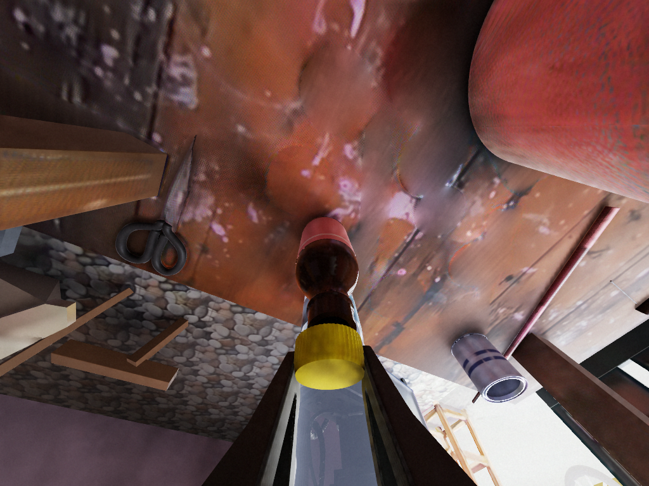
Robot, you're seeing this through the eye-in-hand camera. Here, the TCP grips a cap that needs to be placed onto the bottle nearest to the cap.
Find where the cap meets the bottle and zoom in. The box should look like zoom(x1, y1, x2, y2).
zoom(270, 280, 380, 390)
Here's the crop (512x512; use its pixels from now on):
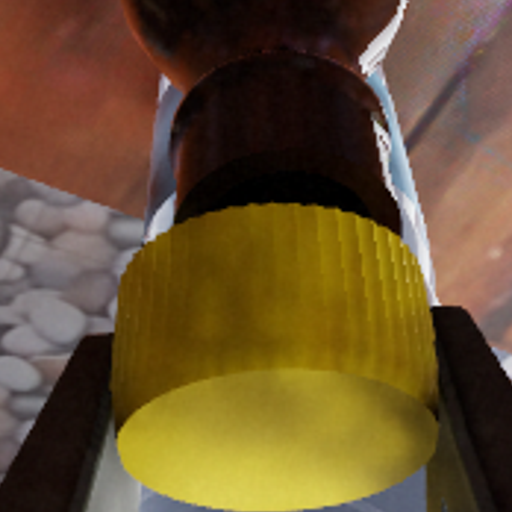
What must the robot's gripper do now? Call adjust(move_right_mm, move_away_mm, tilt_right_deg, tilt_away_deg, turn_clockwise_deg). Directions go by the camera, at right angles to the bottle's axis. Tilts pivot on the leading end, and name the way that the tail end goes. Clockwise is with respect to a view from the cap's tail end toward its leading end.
adjust(2.1, -0.5, 1, -11, 0)
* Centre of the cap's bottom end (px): [271, 292]
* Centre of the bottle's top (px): [287, 238]
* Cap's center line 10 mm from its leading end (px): [276, 398]
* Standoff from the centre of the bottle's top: 6.2 mm
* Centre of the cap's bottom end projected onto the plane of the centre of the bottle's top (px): [268, 242]
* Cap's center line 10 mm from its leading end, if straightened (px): [277, 387]
